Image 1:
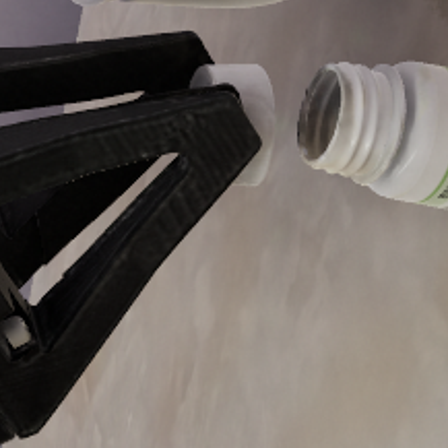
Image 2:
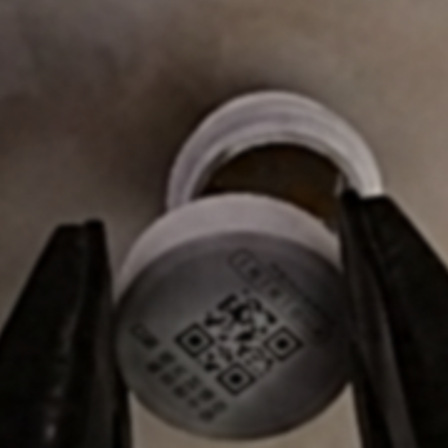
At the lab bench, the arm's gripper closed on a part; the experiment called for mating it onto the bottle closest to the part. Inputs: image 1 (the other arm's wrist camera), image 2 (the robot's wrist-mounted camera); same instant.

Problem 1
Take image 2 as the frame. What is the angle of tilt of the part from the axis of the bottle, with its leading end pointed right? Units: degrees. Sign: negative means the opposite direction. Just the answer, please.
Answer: -2

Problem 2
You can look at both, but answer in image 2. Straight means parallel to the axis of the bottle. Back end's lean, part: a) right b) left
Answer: a

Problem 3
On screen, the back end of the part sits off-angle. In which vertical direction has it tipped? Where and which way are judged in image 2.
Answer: Down

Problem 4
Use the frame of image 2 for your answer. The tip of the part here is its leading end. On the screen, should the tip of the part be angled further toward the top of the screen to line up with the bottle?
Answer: No

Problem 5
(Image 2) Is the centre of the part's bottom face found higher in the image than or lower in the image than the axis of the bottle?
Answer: Lower

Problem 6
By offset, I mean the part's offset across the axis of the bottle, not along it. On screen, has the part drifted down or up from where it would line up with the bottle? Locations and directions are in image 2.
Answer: Down

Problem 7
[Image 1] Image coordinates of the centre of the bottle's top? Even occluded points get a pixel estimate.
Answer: (319, 114)

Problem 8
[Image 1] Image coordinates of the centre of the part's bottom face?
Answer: (255, 125)

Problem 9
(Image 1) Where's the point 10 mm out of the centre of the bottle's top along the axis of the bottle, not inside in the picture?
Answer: (271, 105)

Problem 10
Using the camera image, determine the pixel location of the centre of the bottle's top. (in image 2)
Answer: (278, 220)

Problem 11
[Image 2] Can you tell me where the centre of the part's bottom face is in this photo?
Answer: (236, 301)

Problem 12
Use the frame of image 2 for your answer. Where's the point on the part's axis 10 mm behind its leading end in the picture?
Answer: (238, 337)

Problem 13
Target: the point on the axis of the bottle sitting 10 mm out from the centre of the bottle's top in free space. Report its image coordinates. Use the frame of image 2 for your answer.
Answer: (280, 234)

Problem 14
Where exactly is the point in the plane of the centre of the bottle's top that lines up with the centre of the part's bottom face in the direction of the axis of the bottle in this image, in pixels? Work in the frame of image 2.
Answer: (238, 283)

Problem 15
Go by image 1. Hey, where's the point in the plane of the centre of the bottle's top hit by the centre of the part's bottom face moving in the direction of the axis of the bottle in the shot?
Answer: (299, 133)

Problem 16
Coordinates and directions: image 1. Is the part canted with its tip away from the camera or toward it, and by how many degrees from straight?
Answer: Tip toward the camera, 3°

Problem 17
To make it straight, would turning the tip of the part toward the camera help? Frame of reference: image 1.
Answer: No
